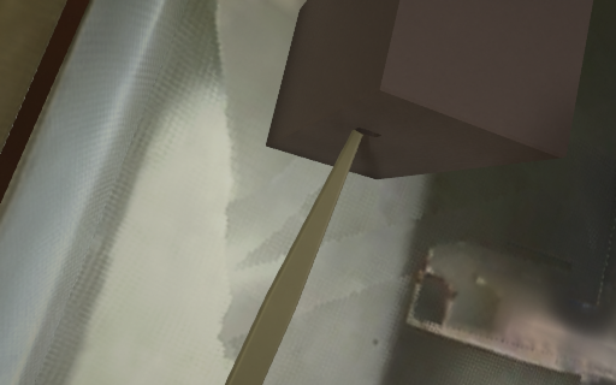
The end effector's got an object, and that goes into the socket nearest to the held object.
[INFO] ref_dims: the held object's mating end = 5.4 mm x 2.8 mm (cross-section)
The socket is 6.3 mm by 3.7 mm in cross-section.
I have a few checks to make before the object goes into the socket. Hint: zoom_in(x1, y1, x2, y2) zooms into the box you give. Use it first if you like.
zoom_in(270, 80, 450, 260)
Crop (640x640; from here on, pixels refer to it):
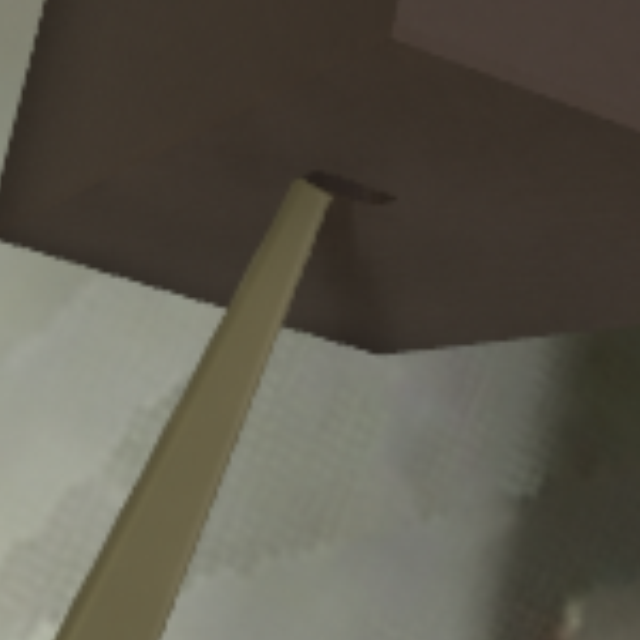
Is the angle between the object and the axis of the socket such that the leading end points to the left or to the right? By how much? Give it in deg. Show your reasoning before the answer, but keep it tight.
Leading end at (312, 188)
20 mm back along its center line: (186, 466)
If it were straight, that would be at (244, 486)
The difference has a component of 61.0 px to the left
At about 15.7 px/mm, that's 61.0 / 15.7 = 3.9 mm
Its tail end leans asin(3.9 / 20) = 11° that way, so its leading end points to the right
Final answer: 11° right
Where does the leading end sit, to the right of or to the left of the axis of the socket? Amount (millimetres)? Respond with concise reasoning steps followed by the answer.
Leading end at (312, 188), socket at (347, 188)
Gap along the axis ≈ 0.9 mm
Pushed straight in, it lands at (315, 174)
Its miss has a component of 34.1 px to the left
Scale that way ≈ 15.29 px/mm
Offset = 34.1 / 15.29 = 2.2 mm
Final answer: 2.2 mm left
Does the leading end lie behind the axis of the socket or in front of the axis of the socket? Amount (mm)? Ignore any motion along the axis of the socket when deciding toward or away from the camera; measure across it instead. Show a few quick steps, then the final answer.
Leading end at (312, 188), socket at (347, 188)
Gap along the axis ≈ 0.9 mm
Pushed straight in, it lands at (315, 174)
Its miss has a component of 7.0 px toward the viewer
Scale that way ≈ 4.09 px/mm
Offset = 7.0 / 4.09 = 1.7 mm
Final answer: 1.7 mm in front
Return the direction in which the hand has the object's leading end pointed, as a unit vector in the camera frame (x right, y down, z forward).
[0.41, -0.90, 0.11]
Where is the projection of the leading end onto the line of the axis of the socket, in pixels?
(344, 201)
